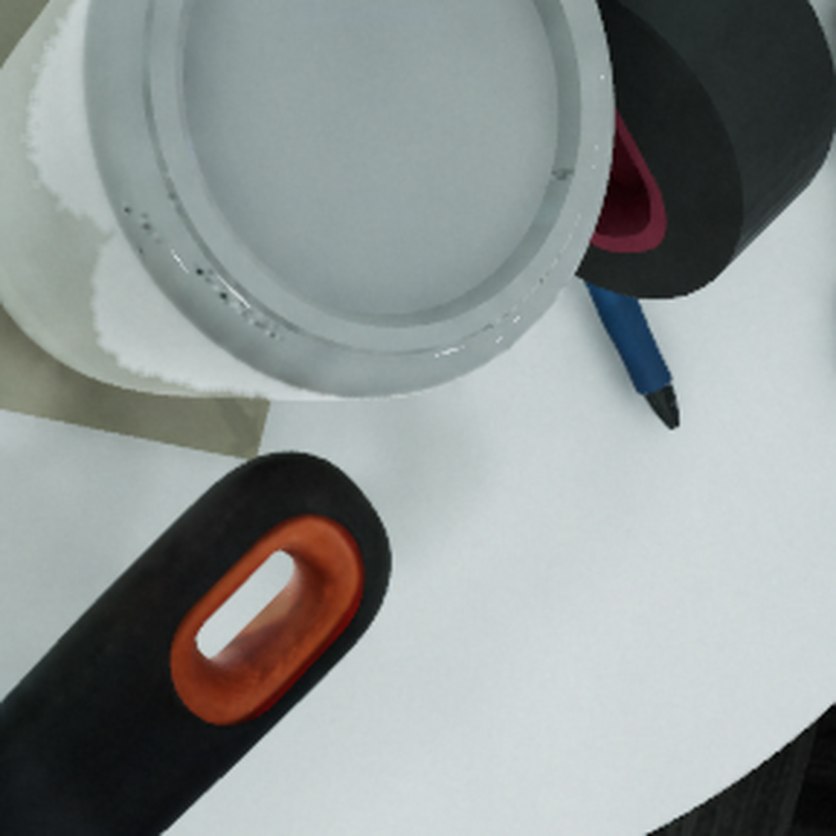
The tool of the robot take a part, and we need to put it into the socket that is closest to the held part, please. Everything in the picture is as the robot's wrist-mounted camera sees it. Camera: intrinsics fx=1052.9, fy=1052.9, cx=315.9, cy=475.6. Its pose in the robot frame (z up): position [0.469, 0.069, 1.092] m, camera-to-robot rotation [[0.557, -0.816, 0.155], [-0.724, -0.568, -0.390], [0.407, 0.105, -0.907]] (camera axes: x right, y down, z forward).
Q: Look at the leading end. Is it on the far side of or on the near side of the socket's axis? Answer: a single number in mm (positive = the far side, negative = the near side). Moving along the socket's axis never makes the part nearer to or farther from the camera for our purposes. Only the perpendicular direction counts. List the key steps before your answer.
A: Leading end at (358, 490), socket at (576, 152)
Gap along the axis ≈ 78.9 mm
Pushed straight in, it lands at (643, 221)
Its miss has a component of 3.0 px to the near side
Scale that way ≈ 3.19 px/mm
Offset = 3.0 / 3.19 = 0.9 mm
=> -0.9
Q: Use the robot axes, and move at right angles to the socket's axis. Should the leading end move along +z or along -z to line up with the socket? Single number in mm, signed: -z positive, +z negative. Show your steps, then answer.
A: Move toward the bottom of the picture ≈ -18.6 mm, along [-0.22, -0.91, 0.34]
Move to the far side ≈ 0.9 mm, along [-0.08, -0.33, -0.94]
z: -18.6 × 0.34 + 0.9 × -0.94 = -7.2 mm
=> 7.2
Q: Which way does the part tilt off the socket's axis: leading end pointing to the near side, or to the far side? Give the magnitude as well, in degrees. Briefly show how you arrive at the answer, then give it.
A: If it were straight, the part would be seen about 75° from end-on
It's seen about 79° from end-on
Its tail end leans 79 - 75 = 4° to the far side, so its leading end points to the near side
=> Near side, 4 degrees
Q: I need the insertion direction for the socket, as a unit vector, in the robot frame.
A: [0.97, -0.23, 0.00]
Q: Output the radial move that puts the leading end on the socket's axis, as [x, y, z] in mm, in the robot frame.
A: [4.0, 16.7, -7.2]
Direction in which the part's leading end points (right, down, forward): [0.73, -0.66, 0.17]
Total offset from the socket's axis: 18.6 mm
